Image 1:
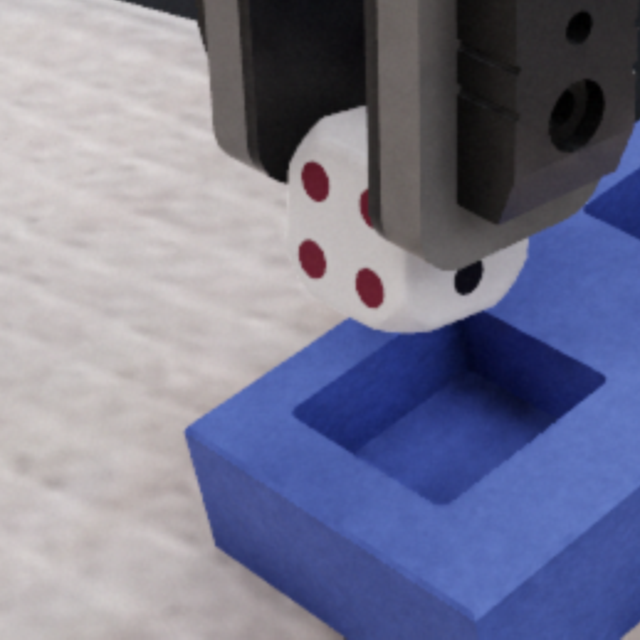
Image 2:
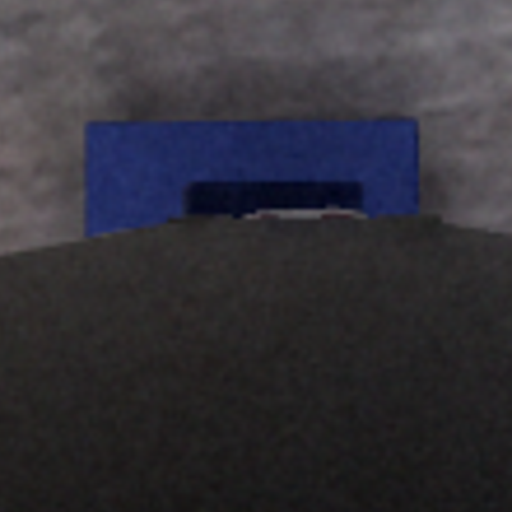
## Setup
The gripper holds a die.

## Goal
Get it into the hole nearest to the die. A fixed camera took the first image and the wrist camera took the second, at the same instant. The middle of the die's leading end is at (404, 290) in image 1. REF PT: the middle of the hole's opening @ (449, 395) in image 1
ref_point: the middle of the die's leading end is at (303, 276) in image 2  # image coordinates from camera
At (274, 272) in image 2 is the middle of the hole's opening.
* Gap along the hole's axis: 11 mm
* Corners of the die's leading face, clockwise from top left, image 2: (228, 210), (371, 204), (376, 340), (235, 346)
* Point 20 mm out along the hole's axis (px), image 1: (416, 225)
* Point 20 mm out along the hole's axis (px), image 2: (271, 284)
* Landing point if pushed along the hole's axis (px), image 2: (303, 270)
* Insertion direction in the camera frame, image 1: [0.08, 0.85, 0.53]
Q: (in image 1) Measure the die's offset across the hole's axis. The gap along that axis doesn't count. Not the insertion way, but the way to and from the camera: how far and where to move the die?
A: 3 mm closer to the camera
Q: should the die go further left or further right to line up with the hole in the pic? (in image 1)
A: further right
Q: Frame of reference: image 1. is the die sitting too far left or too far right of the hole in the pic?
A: too far left
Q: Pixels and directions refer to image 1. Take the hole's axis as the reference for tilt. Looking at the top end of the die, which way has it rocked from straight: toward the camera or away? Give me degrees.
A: Away from the camera, 10°
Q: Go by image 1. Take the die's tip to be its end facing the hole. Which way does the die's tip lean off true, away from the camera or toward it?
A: Toward
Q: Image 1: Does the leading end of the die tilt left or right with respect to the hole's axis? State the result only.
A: Left
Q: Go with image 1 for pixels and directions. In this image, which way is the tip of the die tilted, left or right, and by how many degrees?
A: Left, 13 degrees
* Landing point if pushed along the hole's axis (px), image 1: (423, 383)
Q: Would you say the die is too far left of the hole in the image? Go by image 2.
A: No
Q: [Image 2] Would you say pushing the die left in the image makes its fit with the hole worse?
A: No
